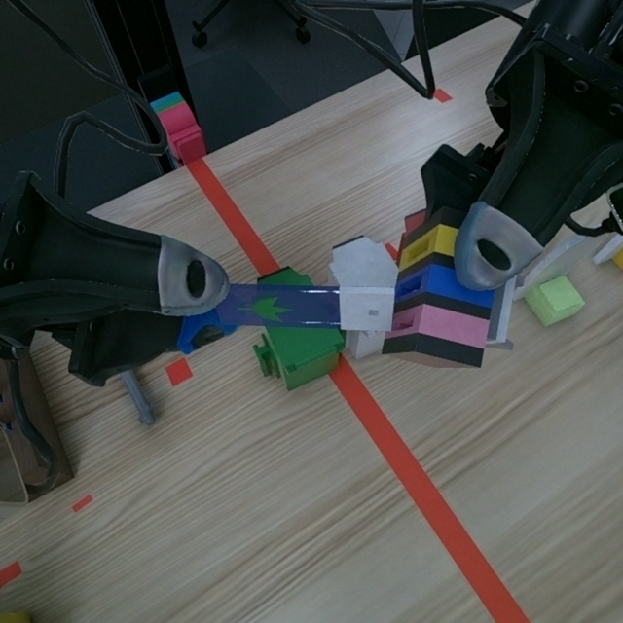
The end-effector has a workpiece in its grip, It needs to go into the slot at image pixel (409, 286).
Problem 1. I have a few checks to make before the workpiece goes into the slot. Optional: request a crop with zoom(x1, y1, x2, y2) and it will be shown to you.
zoom(150, 120, 420, 390)
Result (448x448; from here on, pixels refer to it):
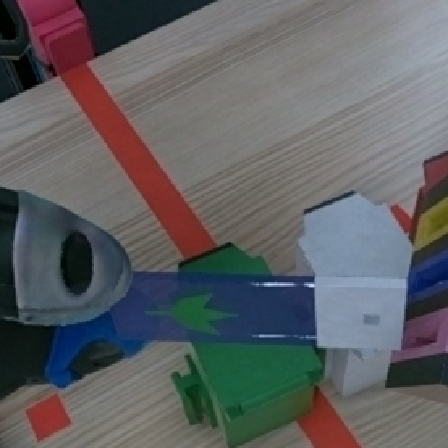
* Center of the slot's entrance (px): (431, 276)
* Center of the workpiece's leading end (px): (405, 315)
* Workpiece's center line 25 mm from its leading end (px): (304, 312)
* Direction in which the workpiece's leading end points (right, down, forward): [0.99, 0.03, -0.12]
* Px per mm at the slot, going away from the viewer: 1.2
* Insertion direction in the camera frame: [0.96, 0.24, 0.12]
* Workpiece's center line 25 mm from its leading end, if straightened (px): (308, 291)
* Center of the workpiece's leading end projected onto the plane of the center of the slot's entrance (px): (425, 320)

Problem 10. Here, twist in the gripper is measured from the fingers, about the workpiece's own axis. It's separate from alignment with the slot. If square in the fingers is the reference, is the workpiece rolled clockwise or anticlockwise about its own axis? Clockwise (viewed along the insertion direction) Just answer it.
Anticlockwise

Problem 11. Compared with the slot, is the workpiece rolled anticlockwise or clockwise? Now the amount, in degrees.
28.8 deg anticlockwise

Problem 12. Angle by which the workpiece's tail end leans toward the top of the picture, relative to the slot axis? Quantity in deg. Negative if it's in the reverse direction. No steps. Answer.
-13.0

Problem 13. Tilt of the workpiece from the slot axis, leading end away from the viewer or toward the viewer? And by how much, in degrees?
13.1 deg toward

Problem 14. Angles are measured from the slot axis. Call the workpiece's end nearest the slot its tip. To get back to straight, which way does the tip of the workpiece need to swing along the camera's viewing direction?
Away from the camera

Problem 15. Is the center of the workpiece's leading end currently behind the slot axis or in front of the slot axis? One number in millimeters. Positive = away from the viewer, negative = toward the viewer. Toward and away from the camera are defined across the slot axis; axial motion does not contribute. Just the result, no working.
-5

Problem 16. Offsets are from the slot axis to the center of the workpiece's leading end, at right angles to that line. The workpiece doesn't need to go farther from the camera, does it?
Yes, it does.

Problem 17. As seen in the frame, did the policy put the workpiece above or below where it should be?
Below
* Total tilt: 18.4 deg
